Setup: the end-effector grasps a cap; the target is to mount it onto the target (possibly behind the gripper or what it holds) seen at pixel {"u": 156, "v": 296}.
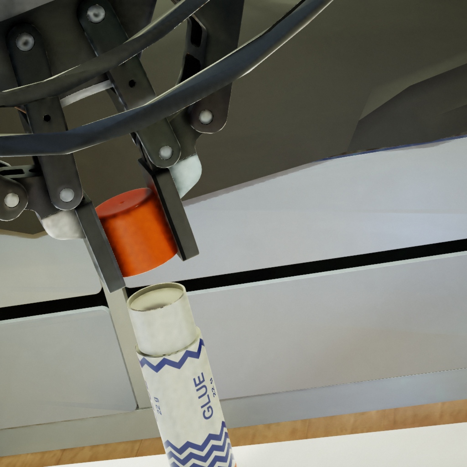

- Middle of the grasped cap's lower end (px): (145, 260)
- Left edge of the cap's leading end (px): (112, 273)
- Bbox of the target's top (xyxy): [126, 282, 185, 311]
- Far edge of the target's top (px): (152, 284)
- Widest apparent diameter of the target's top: 60 px
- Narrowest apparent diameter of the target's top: 25 px
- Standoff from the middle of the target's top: 17.0 mm
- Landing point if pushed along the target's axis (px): (156, 299)
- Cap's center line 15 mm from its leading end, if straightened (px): (135, 224)
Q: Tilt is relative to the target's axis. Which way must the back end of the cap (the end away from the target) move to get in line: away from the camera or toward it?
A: Toward it
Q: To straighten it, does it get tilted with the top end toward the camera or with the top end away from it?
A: Top toward
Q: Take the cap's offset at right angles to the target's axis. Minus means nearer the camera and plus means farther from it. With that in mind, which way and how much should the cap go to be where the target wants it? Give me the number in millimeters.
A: +3.0 mm
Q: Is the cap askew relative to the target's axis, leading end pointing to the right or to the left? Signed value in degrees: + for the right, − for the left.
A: 6.6
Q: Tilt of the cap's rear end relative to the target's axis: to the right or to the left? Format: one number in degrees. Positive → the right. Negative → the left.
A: -6.6
